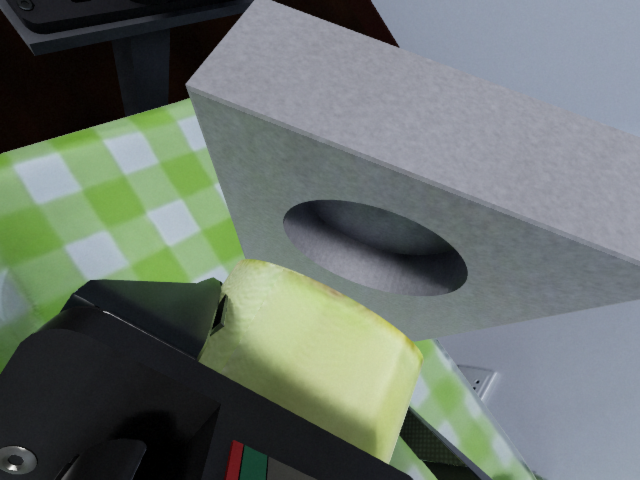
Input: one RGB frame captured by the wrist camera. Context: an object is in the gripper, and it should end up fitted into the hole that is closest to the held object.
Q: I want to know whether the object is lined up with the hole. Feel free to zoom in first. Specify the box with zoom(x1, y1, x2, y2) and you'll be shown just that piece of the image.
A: zoom(200, 100, 560, 460)
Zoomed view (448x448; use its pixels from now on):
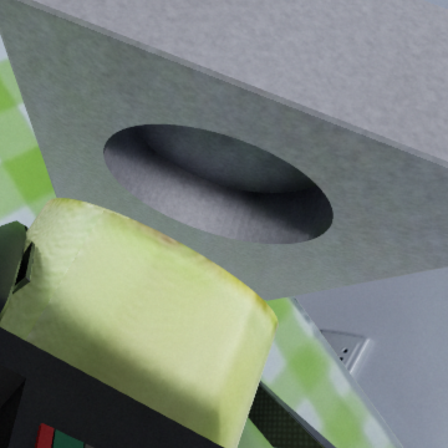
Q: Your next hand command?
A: Tilt the object's back end 6.3° right, pivoting on its leading end. Move the object 9.1 mm right and 4.2 mm away from the camera. Then slide it straight in.
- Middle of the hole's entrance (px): (208, 194)
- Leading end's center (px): (154, 267)
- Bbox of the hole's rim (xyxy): [103, 124, 333, 244]
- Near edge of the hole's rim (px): (233, 137)
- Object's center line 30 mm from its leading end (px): (110, 355)
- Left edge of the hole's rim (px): (103, 157)
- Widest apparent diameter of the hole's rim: 240 px
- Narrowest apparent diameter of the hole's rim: 97 px
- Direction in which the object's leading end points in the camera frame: [0.46, -0.80, 0.39]
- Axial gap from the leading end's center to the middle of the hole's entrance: 33.5 mm
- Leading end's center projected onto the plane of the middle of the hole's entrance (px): (186, 182)
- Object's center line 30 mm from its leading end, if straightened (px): (119, 360)
